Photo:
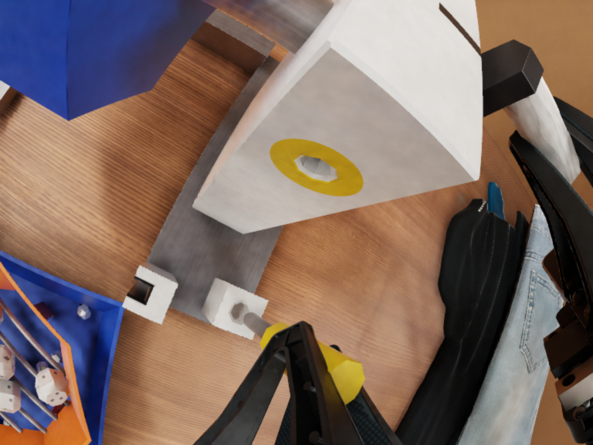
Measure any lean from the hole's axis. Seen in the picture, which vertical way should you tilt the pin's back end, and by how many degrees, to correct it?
Up, 5.0°

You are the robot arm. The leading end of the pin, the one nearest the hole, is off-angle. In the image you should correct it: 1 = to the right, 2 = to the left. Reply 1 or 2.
1

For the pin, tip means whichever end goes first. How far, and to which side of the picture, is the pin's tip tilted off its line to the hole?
3.6° to the left

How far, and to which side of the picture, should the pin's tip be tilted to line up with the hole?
3.6° to the right

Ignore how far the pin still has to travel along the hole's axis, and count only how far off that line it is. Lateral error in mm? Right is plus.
1.5 mm

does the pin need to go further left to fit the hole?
yes

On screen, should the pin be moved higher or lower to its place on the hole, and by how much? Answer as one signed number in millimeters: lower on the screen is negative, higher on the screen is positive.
+1.3 mm

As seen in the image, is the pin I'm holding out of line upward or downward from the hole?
downward

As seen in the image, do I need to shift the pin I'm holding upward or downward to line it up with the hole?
upward
